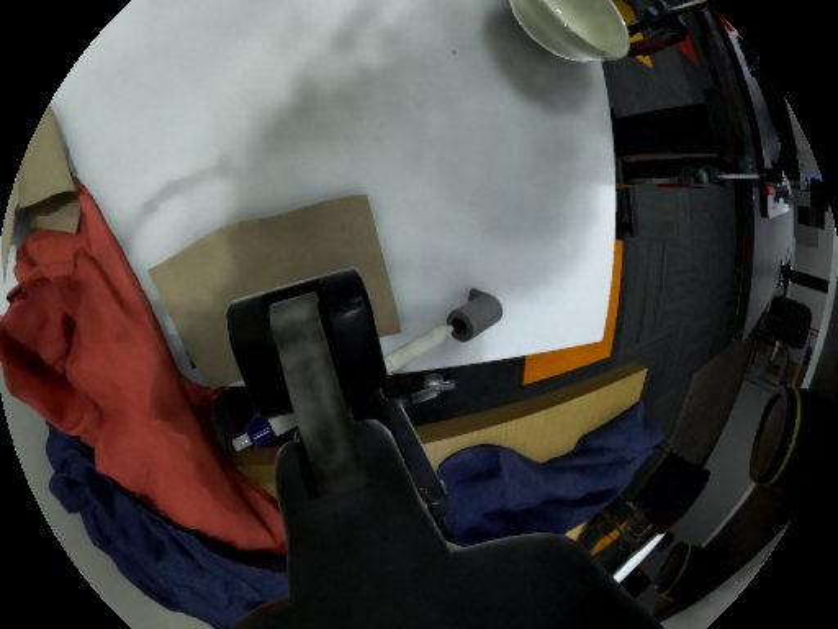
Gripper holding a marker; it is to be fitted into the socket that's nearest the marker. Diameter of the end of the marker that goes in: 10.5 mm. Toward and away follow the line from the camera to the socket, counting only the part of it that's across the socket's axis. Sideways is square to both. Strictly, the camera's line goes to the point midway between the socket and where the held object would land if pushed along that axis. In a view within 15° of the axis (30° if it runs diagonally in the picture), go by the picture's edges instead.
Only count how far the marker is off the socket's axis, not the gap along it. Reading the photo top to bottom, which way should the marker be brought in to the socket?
Toward the bottom
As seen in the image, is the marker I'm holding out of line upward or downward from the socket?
upward
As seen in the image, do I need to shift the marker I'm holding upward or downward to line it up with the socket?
downward
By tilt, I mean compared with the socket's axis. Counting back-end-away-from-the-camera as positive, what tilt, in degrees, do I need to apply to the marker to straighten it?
-4 degrees
